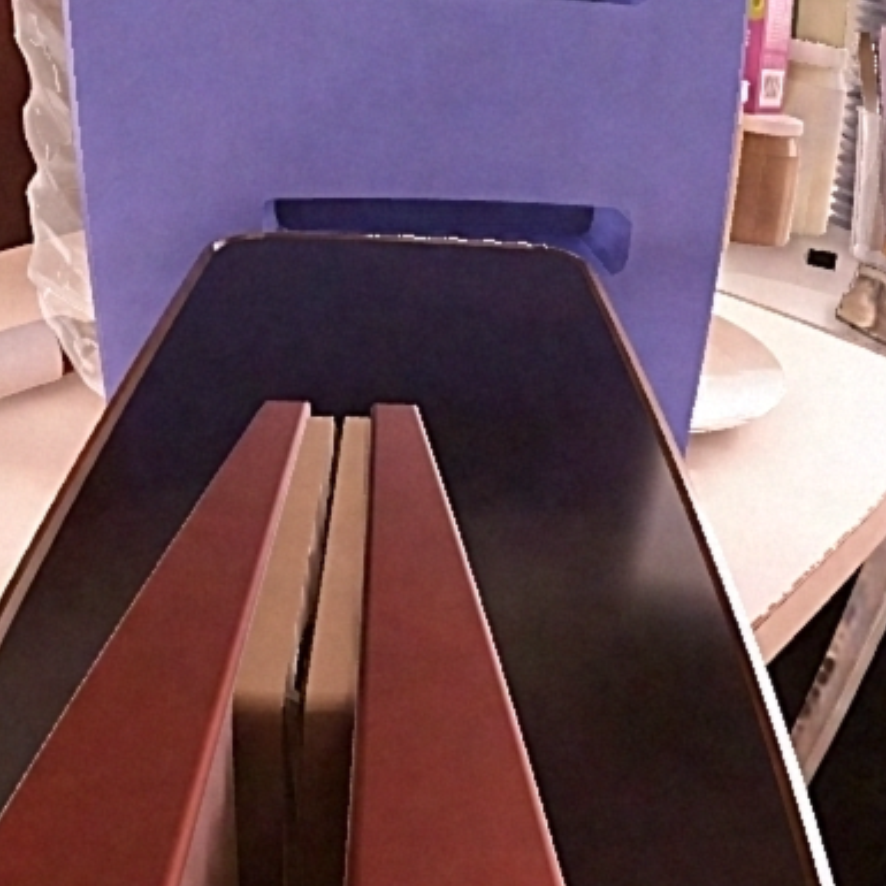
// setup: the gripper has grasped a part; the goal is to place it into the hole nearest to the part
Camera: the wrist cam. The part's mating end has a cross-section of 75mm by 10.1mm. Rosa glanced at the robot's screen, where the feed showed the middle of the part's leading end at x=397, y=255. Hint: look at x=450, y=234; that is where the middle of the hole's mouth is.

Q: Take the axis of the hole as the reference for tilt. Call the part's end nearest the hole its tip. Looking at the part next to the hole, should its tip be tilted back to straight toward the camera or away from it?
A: Its tip should be tilted back away from the camera.
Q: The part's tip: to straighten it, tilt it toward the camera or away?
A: Away, by 2°.
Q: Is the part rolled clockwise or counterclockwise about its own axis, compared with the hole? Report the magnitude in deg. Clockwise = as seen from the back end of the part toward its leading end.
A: 1° clockwise
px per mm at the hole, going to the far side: 4.4
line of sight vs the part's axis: 19°
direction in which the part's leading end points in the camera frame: [0.09, -0.61, 0.78]
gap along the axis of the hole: 15.9 mm
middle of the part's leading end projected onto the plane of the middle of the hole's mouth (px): x=393, y=235
